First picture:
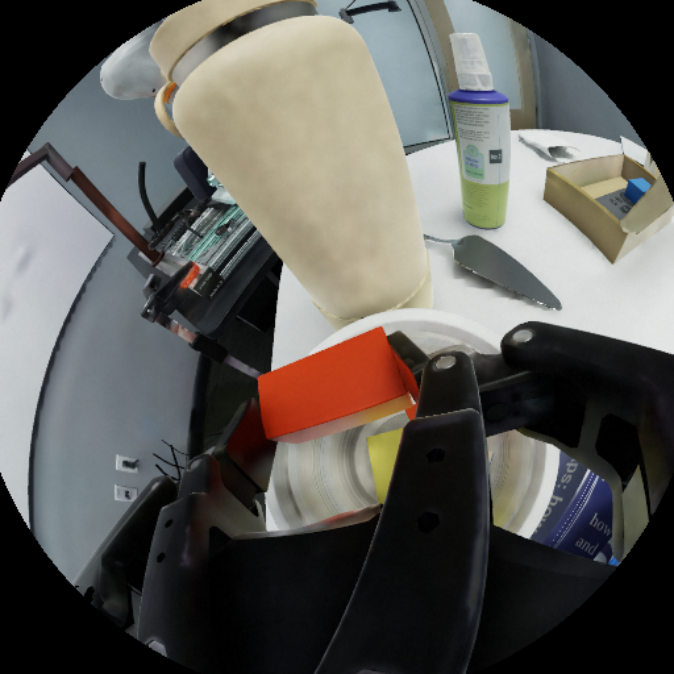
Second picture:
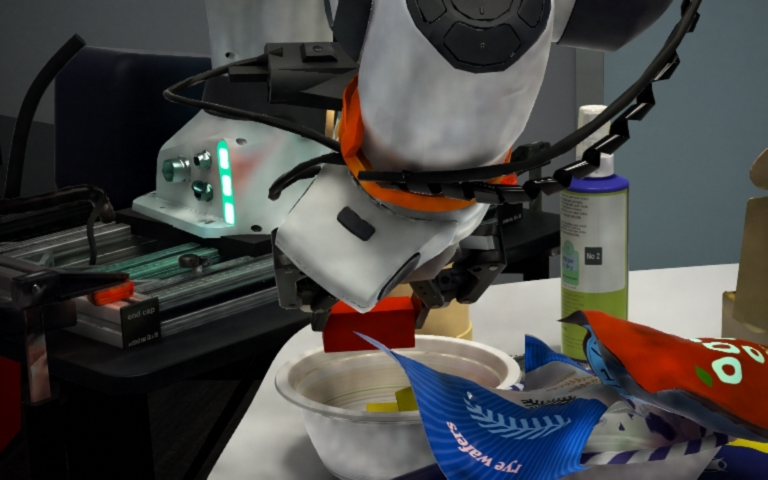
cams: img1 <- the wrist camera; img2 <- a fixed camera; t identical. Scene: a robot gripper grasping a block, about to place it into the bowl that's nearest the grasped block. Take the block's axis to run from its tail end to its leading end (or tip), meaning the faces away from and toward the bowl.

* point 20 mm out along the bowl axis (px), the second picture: (396, 342)
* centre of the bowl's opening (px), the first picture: (400, 453)
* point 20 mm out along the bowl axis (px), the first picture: (393, 452)
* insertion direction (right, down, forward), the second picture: [0.04, 0.97, 0.25]
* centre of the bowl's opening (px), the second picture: (397, 372)
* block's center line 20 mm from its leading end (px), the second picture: (367, 314)
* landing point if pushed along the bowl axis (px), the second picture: (368, 358)
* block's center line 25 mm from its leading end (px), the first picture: (322, 385)
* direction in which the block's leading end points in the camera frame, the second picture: [0.03, 0.97, 0.26]
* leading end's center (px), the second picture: (368, 343)
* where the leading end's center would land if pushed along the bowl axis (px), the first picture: (351, 404)

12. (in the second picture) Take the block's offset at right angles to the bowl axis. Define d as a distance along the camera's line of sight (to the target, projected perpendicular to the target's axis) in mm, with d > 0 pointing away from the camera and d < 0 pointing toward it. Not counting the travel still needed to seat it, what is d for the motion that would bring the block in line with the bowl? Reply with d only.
-30.0

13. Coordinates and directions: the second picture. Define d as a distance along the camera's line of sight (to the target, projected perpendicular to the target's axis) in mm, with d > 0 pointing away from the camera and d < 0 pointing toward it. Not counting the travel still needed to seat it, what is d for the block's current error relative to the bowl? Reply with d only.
30.0
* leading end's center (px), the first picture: (344, 399)
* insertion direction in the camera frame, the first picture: [0.37, 0.45, 0.81]
